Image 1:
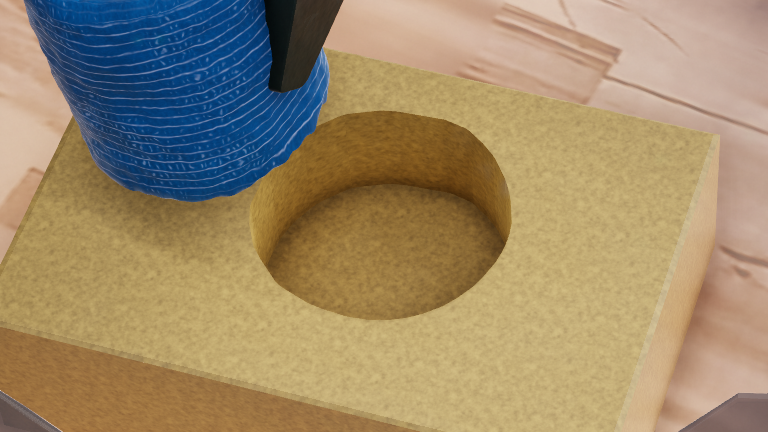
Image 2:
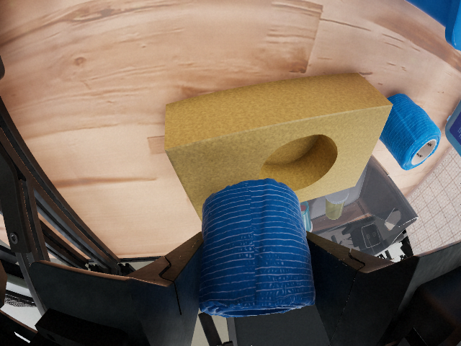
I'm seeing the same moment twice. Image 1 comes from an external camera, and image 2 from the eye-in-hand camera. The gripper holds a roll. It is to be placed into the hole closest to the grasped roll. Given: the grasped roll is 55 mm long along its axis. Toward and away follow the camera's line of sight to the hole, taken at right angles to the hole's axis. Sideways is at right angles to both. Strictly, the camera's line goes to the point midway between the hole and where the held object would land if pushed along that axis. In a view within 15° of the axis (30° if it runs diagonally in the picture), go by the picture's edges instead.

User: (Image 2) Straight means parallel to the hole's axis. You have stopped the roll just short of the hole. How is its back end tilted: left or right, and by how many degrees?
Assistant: Left, 9°

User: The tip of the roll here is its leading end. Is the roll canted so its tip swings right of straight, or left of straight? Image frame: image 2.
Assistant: Right

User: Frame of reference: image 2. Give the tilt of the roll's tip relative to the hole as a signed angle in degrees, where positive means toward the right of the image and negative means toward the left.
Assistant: +9°

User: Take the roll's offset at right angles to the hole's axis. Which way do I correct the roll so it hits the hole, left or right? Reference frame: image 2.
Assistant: right

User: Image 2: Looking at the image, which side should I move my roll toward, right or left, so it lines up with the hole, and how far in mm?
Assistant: Right, 33.0 mm

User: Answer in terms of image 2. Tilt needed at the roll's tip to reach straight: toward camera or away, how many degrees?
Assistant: Toward, 5°
